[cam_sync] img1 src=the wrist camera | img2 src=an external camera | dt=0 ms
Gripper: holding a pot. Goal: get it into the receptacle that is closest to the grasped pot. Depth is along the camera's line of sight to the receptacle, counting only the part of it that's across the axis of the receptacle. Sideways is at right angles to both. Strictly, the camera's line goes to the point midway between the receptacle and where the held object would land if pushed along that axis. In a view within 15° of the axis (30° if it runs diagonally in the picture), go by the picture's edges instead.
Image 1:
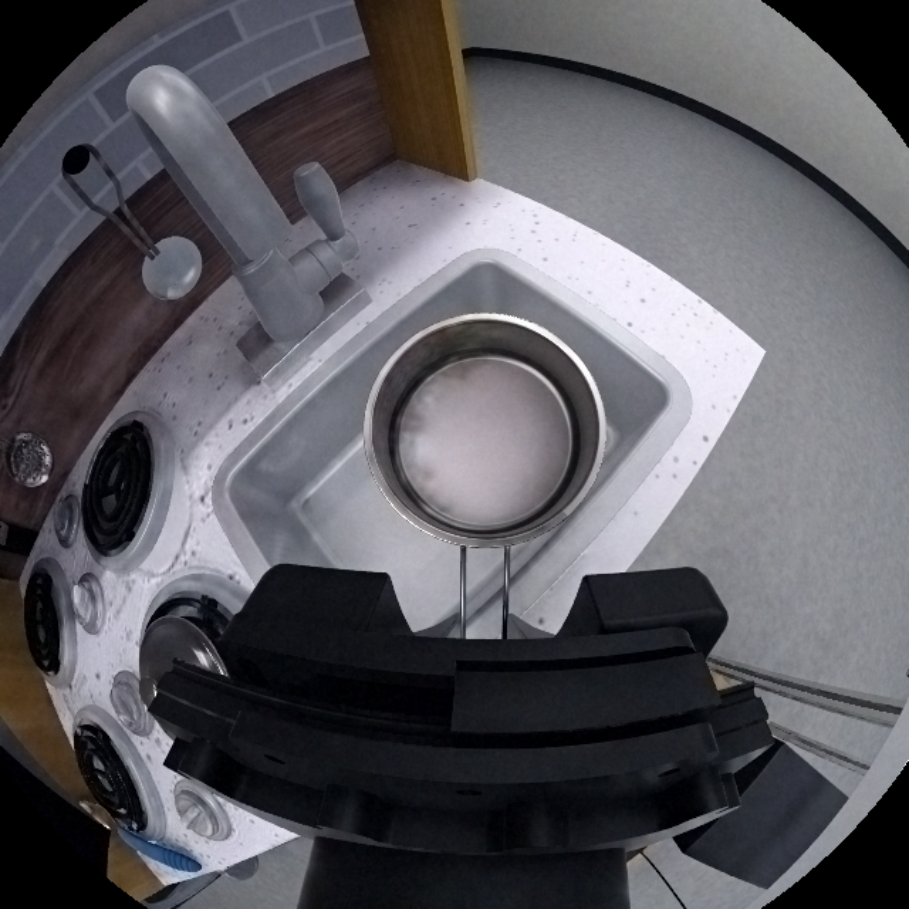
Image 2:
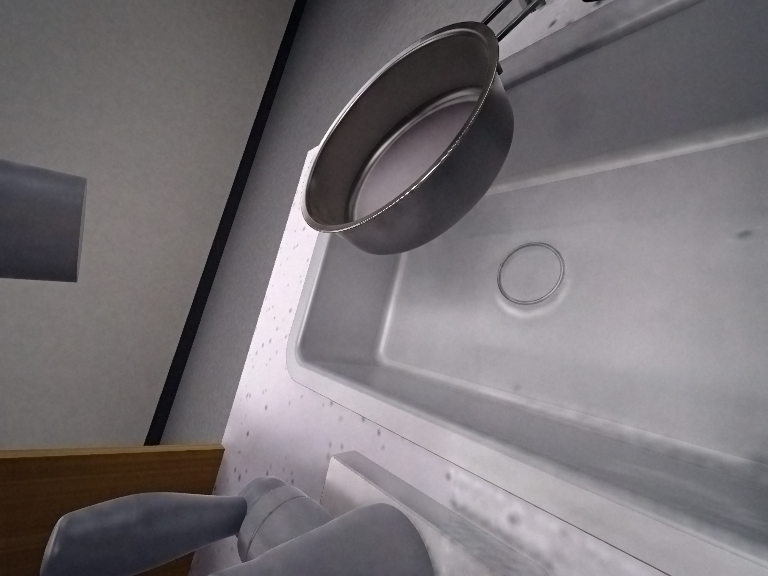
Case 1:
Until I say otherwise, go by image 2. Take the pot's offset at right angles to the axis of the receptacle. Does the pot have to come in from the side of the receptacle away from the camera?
Yes
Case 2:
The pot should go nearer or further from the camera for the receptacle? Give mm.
Nearer, 25.9 mm.
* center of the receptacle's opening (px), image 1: [434, 439]
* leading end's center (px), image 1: [484, 438]
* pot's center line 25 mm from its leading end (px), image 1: [485, 423]
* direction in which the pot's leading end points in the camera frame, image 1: [0.07, 0.19, 0.98]
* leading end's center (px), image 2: [419, 174]
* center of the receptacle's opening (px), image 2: [458, 235]
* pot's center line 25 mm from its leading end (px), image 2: [386, 135]
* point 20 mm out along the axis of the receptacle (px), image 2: [432, 216]
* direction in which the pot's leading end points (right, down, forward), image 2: [0.63, 0.41, 0.66]
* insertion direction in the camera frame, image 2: [0.70, 0.29, 0.65]
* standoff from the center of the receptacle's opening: 19.0 mm
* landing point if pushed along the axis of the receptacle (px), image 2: [443, 194]
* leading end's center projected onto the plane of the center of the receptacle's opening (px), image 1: [486, 451]
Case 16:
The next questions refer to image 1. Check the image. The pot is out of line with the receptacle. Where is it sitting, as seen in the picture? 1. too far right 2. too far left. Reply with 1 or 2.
1
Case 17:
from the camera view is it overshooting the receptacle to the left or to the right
to the right
